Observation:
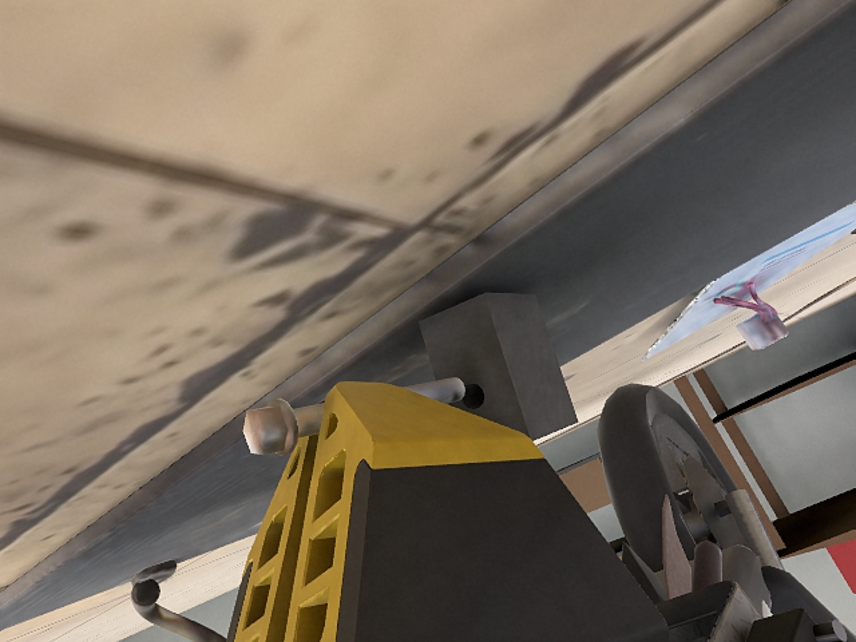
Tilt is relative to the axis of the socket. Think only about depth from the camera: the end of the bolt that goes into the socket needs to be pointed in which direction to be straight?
Away from the camera

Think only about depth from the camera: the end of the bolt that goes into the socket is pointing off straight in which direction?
Toward the camera

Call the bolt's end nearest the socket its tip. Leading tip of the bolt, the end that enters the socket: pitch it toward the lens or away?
Away

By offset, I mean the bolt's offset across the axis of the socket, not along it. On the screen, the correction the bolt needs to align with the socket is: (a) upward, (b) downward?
(b) downward

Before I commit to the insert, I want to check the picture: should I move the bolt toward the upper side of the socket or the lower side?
Move it toward the lower side in the picture.
